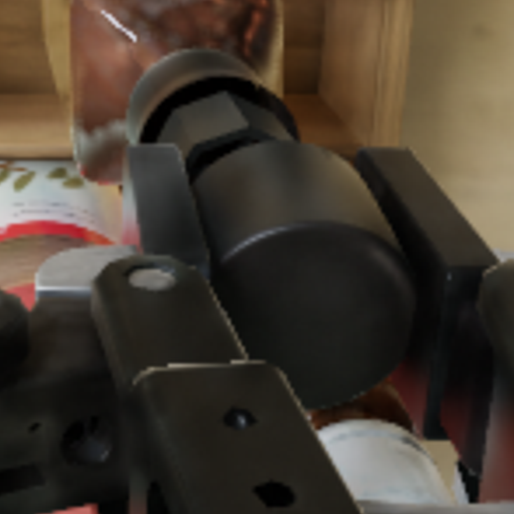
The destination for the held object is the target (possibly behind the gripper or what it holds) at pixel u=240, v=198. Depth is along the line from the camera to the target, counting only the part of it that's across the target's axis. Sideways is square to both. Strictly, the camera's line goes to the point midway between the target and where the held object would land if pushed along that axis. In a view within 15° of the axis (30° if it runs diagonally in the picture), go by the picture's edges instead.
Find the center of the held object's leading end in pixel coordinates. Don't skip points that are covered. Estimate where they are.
[274, 228]
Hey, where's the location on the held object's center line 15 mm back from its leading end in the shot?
[297, 296]
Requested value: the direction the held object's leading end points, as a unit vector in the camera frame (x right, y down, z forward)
[0.00, -0.43, 0.90]
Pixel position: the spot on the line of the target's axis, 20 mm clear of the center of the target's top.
[275, 259]
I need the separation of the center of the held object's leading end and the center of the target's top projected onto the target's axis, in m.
0.0155 m
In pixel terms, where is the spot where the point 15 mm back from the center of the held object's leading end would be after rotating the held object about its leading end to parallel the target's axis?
[305, 281]
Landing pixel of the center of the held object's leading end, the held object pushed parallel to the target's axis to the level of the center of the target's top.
[246, 183]
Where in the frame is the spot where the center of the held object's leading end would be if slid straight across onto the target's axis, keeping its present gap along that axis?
[266, 244]
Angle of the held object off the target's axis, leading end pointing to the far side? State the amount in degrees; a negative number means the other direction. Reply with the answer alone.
-5
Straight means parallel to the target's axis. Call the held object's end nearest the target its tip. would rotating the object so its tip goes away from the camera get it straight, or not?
yes
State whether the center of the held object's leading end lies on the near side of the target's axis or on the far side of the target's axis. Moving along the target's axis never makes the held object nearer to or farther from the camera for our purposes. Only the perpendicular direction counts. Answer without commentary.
Near side
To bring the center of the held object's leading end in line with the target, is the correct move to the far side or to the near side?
Far side
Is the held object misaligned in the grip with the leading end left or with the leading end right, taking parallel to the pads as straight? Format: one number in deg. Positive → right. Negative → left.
0
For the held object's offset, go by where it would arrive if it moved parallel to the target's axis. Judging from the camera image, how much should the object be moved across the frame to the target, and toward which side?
1.9 mm toward the left
